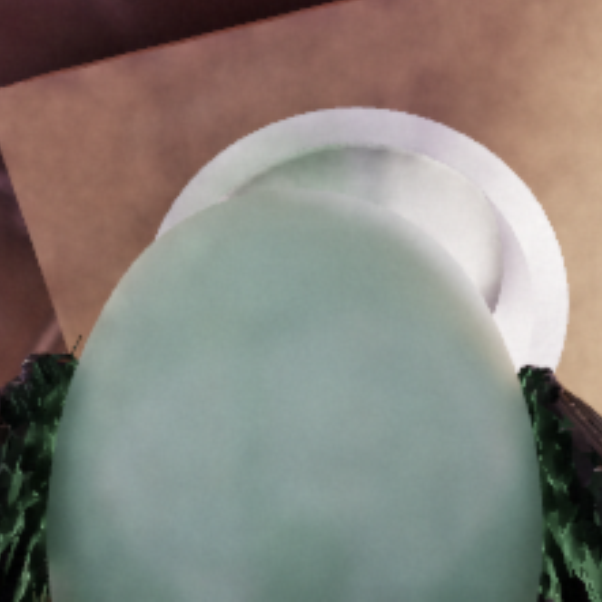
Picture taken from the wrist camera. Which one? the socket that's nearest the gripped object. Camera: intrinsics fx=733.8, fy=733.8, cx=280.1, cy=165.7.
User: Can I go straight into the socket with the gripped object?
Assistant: No. Swing the gripped object's back end 5° away from the camera, pivoting on its leading end. Shift the gripped object 9.9 mm right. Then push it straight in.
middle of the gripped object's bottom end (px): [295, 392]
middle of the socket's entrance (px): [352, 317]
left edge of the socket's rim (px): [176, 323]
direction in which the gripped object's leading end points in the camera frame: [0.03, -0.15, 0.99]
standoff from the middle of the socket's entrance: 27.9 mm
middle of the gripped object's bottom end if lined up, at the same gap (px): [363, 399]
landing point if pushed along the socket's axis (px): [298, 311]
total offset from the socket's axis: 10.0 mm
